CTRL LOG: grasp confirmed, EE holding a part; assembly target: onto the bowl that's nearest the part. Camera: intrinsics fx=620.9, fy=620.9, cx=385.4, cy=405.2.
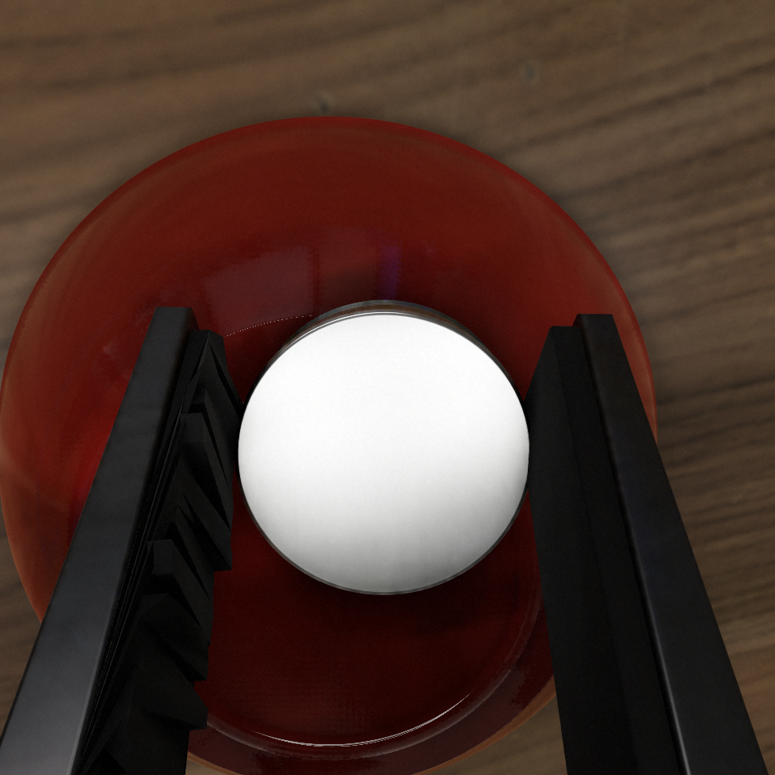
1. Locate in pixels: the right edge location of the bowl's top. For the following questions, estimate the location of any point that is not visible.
(522, 569)
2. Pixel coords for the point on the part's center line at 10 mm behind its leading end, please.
(384, 454)
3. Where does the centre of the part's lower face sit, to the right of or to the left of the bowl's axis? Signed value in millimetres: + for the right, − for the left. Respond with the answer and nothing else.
8.4
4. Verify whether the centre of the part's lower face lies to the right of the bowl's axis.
Yes
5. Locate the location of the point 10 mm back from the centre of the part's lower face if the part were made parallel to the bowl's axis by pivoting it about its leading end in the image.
(388, 456)
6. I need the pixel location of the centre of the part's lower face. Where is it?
(383, 433)
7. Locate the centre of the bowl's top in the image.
(339, 584)
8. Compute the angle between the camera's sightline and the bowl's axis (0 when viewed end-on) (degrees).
30.8°
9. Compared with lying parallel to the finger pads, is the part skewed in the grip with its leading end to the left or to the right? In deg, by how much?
Right, 0.1°
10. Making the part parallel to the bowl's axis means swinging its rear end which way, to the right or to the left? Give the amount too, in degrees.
Right, 3.5°
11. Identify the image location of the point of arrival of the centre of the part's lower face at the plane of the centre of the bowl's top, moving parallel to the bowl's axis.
(381, 425)
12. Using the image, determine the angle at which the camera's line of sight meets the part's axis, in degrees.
15.7°
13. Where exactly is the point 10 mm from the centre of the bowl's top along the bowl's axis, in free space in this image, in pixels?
(339, 621)
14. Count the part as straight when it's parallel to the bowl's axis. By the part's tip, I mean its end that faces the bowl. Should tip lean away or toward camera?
toward
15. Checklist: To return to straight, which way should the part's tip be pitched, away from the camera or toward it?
The tip should be pitched 1.8° toward the camera.
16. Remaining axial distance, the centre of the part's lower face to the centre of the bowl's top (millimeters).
4.3 mm
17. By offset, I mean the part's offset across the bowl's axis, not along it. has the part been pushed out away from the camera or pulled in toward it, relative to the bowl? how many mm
pulled in toward the camera, 26.3 mm
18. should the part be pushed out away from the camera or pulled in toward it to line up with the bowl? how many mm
pushed out away from the camera, 26.3 mm
